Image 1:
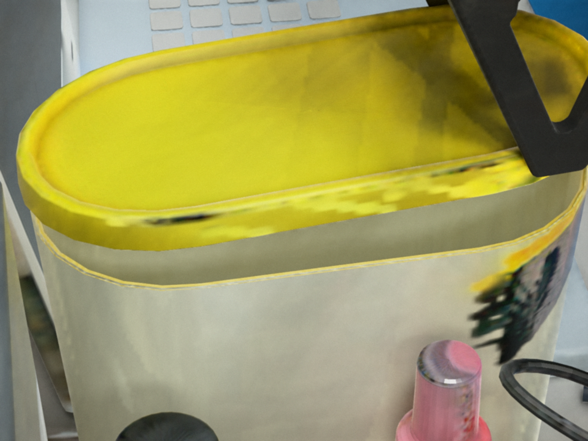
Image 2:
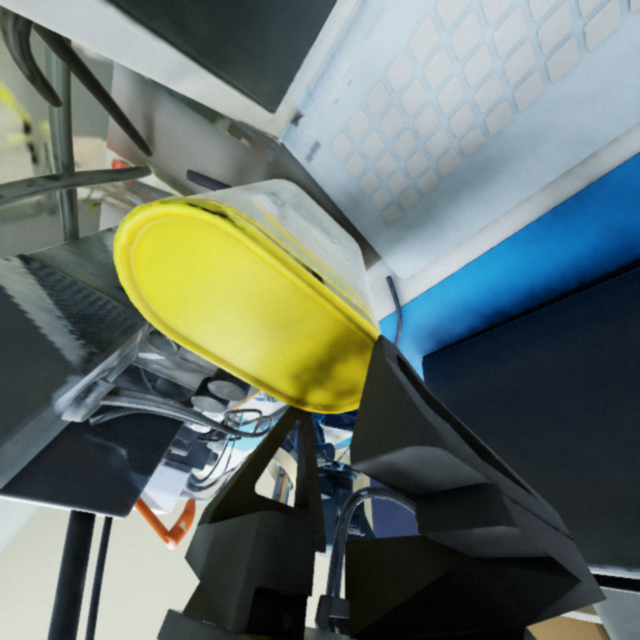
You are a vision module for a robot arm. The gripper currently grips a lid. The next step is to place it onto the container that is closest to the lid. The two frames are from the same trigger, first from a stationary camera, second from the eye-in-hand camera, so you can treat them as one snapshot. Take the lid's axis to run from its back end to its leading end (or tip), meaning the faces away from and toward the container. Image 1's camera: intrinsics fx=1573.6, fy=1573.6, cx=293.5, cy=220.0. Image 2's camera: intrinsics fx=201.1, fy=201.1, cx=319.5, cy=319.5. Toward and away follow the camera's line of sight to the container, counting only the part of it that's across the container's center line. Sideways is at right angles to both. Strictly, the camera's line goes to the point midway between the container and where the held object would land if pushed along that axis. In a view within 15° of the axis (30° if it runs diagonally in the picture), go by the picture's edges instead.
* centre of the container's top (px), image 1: (312, 175)
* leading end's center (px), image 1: (315, 134)
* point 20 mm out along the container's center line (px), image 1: (312, 118)
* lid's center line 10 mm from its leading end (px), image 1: (312, 103)
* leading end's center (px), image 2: (271, 328)
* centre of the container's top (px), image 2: (278, 312)
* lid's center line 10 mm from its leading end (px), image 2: (266, 339)
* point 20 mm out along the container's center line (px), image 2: (268, 332)
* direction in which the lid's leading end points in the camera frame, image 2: [0.10, -0.56, 0.82]
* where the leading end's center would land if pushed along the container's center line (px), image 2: (278, 313)
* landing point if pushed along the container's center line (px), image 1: (315, 177)
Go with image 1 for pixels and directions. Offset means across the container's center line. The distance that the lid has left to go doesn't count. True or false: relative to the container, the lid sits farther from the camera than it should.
False
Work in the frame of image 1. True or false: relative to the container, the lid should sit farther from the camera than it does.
True
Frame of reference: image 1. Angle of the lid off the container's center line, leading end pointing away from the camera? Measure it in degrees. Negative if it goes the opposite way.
-4.0
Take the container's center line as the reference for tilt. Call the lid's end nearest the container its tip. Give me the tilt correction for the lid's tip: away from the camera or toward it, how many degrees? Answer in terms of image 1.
Away from the camera, 4.0°
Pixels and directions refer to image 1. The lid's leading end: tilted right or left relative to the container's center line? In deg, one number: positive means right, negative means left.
4.2
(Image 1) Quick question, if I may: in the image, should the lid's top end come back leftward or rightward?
It should come back 4.2° rightward.
